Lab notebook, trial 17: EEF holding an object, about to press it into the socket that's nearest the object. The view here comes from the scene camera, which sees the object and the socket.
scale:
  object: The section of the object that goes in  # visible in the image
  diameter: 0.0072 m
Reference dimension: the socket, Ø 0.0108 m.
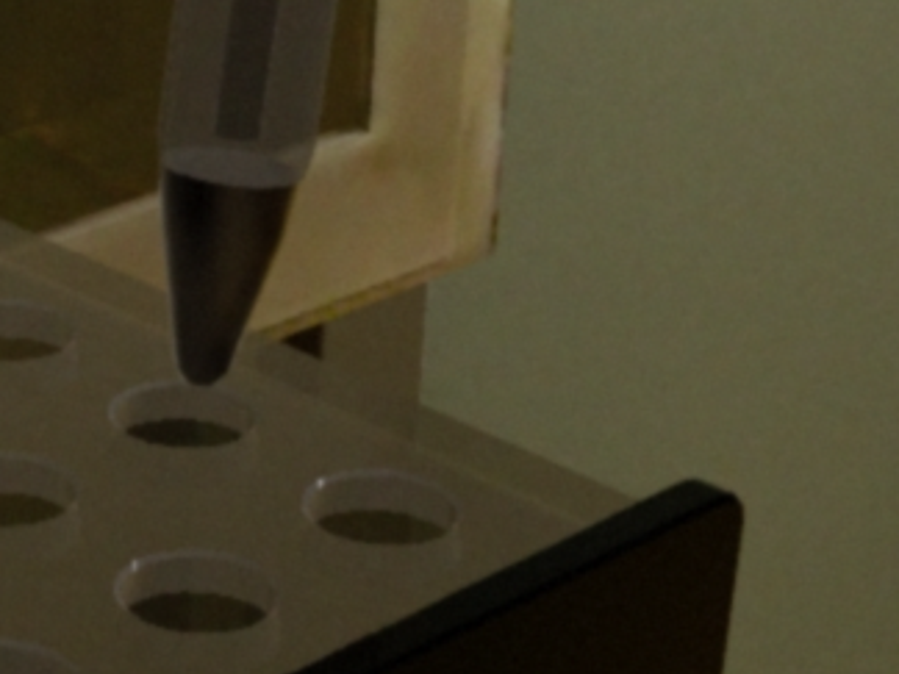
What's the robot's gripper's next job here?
Tilt the object's back end 6 deg left and 8 deg towards the camera, pivoting on its leading end. Then guide it straight in.
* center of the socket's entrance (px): (198, 591)
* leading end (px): (199, 380)
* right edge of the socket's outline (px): (277, 594)
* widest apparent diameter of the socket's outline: 156 px
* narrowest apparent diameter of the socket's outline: 78 px
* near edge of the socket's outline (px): (197, 631)
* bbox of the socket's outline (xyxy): [120, 553, 276, 631]
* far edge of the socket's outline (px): (199, 553)
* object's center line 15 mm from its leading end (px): (231, 166)
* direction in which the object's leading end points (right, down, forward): [-0.11, 0.92, 0.37]
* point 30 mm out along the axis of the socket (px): (211, 194)

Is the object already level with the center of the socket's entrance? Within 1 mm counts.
no
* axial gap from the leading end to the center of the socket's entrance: 16.2 mm
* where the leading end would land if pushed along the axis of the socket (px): (193, 588)
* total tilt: 10 deg
